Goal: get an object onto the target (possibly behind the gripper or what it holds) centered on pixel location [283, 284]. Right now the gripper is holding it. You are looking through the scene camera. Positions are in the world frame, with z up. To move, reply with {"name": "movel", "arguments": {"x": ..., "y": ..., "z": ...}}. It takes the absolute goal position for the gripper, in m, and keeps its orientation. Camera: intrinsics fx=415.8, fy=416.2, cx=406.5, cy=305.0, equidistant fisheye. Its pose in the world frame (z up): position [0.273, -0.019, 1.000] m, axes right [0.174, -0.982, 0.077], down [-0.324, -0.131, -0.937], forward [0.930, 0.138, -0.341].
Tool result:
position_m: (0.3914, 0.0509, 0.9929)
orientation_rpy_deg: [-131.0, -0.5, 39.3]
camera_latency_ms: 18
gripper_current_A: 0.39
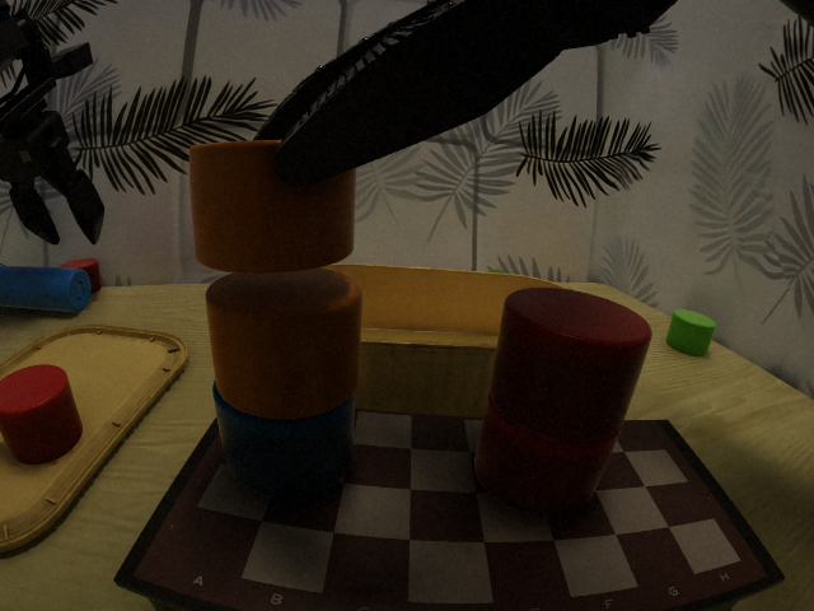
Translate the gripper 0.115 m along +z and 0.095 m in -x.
{"name": "movel", "arguments": {"x": 0.2964, "y": 0.0509, "z": 1.1079}}
